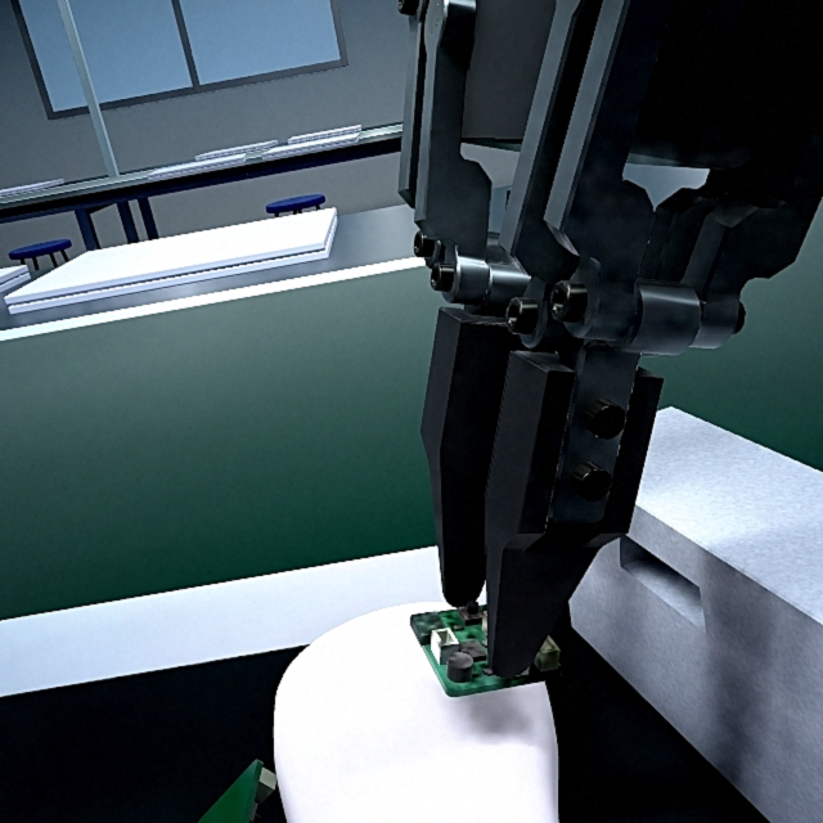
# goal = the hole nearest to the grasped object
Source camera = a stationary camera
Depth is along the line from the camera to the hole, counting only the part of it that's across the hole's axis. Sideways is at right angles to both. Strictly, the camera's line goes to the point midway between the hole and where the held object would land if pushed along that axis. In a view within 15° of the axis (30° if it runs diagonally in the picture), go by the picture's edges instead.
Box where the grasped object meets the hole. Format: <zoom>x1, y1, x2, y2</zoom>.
<zoom>330, 433, 720, 823</zoom>
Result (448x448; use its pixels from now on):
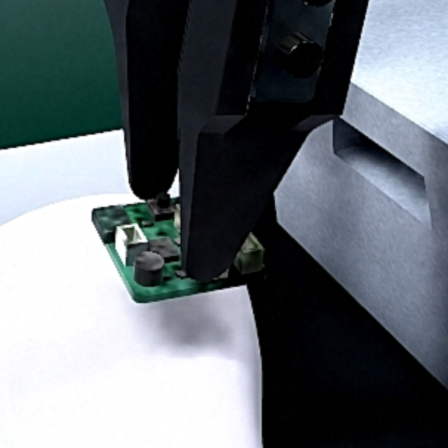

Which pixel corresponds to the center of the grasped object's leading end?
(237, 223)

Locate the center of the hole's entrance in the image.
(377, 165)

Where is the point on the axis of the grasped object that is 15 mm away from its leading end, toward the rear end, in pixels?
(156, 236)

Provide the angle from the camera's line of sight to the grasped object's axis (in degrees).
66

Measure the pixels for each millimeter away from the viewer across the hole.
2.6

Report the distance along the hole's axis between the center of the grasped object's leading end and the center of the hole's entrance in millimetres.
28.9 mm

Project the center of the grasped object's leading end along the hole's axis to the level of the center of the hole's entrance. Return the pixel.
(378, 167)

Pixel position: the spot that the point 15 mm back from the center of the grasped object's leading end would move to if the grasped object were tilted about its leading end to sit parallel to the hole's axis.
(159, 254)

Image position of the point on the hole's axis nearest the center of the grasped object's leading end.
(236, 221)

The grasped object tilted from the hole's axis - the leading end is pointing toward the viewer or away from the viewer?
away

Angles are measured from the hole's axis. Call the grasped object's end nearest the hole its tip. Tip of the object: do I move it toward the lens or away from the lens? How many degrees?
Toward the lens, 6°

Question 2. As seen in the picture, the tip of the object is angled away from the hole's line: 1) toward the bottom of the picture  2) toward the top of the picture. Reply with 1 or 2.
1

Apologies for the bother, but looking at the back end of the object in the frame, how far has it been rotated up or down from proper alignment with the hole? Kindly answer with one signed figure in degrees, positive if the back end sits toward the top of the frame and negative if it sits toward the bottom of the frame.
+11°

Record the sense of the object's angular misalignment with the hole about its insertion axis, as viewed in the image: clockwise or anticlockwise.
clockwise

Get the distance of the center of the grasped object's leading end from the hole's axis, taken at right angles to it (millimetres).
0.3
